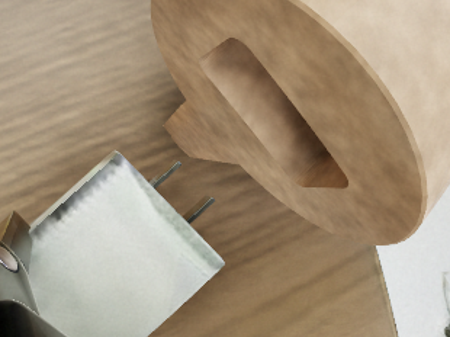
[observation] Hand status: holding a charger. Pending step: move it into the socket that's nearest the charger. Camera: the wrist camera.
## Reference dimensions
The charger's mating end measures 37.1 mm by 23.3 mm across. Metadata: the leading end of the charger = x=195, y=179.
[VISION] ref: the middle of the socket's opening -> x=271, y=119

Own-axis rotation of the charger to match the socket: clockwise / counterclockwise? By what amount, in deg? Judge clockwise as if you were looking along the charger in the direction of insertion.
1 degree clockwise
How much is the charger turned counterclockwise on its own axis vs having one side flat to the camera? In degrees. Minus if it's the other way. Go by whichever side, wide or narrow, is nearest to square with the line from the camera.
-12
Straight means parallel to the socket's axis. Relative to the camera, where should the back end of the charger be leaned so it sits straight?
Toward the camera
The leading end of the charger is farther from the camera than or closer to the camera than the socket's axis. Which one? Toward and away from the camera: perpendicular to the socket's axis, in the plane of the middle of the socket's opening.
Farther
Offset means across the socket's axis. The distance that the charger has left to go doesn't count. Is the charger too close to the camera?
No.
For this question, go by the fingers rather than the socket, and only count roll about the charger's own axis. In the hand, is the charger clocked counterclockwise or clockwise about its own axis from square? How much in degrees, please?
7 degrees counterclockwise
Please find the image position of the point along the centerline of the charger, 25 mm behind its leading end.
x=120, y=248
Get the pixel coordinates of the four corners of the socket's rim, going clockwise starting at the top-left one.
x=195, y=61, x=236, y=32, x=355, y=188, x=295, y=186
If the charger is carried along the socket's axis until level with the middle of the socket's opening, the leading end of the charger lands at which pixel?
x=235, y=141
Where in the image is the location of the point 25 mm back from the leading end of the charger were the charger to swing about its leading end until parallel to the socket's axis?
x=120, y=248
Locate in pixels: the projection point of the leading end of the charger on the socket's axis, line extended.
x=223, y=166
